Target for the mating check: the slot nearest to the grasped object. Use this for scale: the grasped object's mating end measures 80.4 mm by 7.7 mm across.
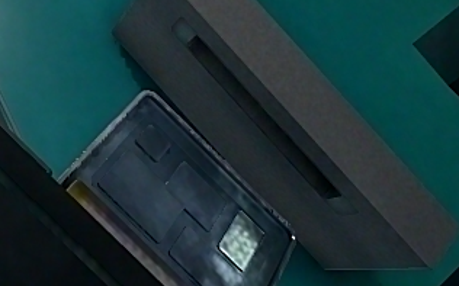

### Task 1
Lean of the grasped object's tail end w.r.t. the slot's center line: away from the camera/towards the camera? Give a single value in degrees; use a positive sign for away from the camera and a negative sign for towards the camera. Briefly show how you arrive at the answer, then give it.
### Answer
If it were straight, the grasped object would be seen about 65° from end-on
It's seen about 46° from end-on
Its tail end leans 65 - 46 = 19° towards the camera, so its leading end points away from the camera
Final answer: -19
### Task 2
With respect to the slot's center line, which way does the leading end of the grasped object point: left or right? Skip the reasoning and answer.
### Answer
Left
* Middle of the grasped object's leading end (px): (219, 163)
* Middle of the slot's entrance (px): (262, 118)
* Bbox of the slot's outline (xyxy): [185, 34, 342, 199]
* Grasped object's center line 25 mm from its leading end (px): (190, 206)
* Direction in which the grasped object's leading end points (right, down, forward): [0.53, -0.55, 0.64]
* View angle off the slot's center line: 59°
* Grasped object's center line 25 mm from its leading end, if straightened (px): (175, 208)
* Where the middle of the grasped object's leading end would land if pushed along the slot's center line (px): (262, 119)
